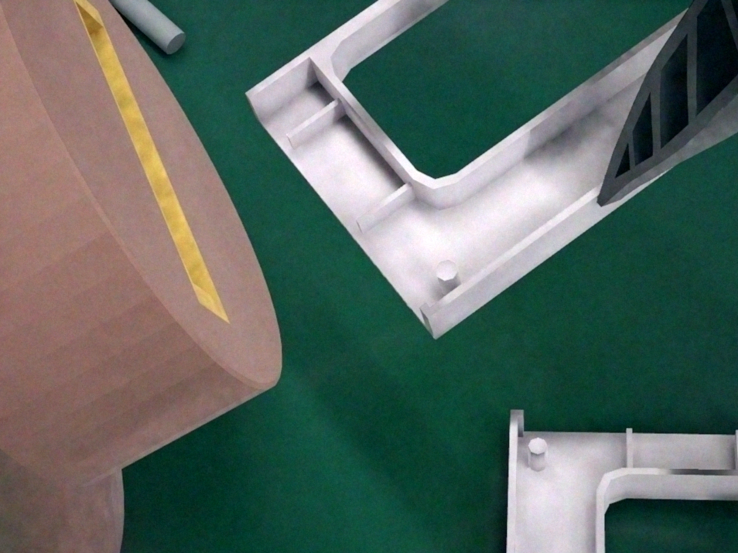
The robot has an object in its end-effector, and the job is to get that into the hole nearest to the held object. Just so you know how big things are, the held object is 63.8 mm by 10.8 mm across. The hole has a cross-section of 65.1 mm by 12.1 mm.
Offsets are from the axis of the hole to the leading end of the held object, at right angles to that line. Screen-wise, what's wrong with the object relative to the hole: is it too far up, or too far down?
It's too far down on the screen.

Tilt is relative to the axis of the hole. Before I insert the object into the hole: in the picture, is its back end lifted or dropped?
Lifted

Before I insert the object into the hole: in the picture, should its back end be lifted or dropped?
Dropped

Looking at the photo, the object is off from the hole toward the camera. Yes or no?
No

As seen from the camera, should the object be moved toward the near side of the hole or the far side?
near

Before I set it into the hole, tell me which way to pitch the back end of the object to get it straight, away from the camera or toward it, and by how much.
Toward the camera by 16°

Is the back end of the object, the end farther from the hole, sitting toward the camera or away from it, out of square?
Away from it

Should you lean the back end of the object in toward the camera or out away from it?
toward
